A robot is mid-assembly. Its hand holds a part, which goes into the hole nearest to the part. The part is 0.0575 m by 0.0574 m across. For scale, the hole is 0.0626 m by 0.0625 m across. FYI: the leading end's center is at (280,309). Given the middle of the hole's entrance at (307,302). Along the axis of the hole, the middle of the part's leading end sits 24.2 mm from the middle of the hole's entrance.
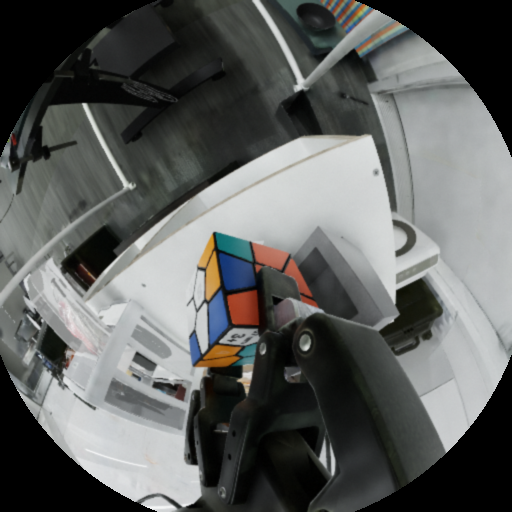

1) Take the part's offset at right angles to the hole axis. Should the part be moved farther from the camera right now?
No
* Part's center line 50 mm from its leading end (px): (212,304)
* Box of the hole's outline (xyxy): [273, 246, 359, 355]
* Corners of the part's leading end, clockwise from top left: (290,252), (328,324), (270,362), (251,299)
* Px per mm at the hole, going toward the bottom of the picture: 1.3
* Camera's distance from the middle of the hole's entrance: 14.8 cm
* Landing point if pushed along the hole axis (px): (304,310)
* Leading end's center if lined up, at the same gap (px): (284,300)
